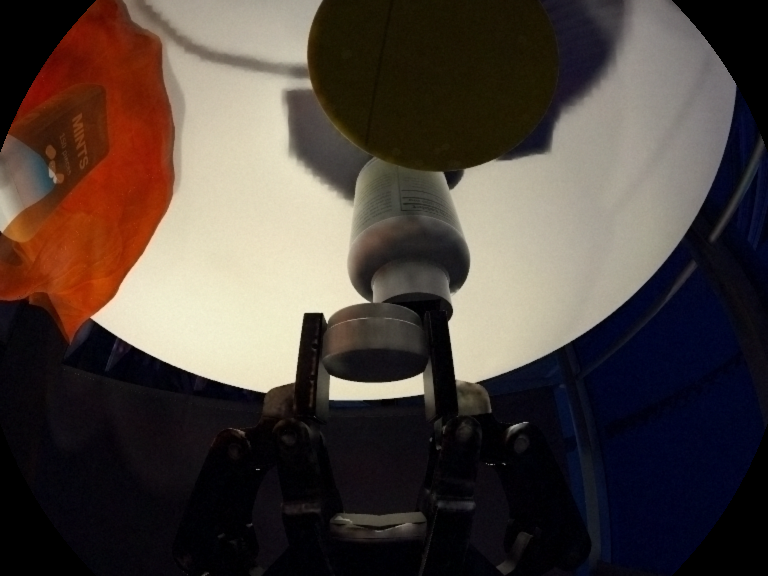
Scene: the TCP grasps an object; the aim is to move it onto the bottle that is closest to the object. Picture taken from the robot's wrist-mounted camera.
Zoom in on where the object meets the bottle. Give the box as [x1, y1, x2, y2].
[180, 180, 460, 460]
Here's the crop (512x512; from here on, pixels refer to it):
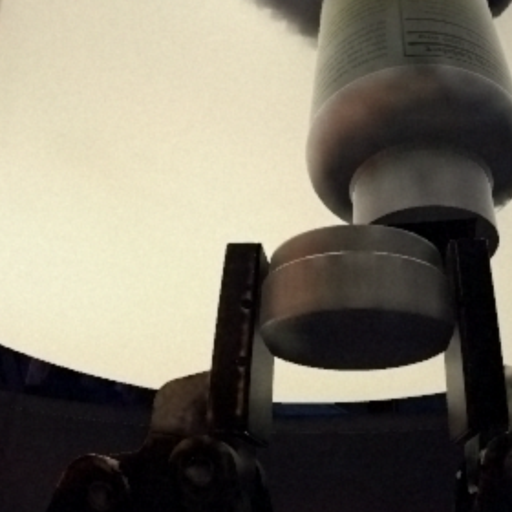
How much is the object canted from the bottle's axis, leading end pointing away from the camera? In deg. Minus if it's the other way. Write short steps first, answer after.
Leading end at (355, 269)
10 mm back along its center line: (356, 313)
If it were straight, that would be at (355, 312)
The difference has a component of 1.1 px away from the camera
At about 2.09 px/mm, that's 1.1 / 2.09 = 0.5 mm
Its tail end leans asin(0.5 / 10) = 3° that way, so its leading end points toward the camera
Final answer: -3
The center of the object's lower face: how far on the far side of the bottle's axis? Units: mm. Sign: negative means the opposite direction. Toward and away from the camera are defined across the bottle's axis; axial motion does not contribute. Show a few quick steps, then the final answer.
Leading end at (355, 269), bottle at (426, 249)
Gap along the axis ≈ 4.8 mm
Pushed straight on, it lands at (356, 249)
Its miss has a component of 2.1 px toward the camera
Scale that way ≈ 2.43 px/mm
Offset = 2.1 / 2.43 = 0.9 mm
Final answer: -0.9
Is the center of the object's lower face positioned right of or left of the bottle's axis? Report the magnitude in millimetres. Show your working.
Leading end at (355, 269), bottle at (426, 249)
Gap along the axis ≈ 4.8 mm
Pushed straight on, it lands at (356, 249)
Its miss has a component of 70.6 px left
Scale that way ≈ 4.64 px/mm
Offset = 70.6 / 4.64 = 15.2 mm
Final answer: Left, 15.2 mm
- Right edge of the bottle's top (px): (499, 245)
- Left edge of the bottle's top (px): (352, 251)
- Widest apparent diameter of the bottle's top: 147 px
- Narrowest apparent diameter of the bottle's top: 77 px
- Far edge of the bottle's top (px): (423, 283)
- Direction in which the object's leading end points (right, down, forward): [-0.03, -0.82, 0.57]
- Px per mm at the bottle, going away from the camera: 2.4
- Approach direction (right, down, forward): [-0.01, -0.79, 0.61]
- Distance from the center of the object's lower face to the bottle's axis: 15.2 mm
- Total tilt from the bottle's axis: 3°
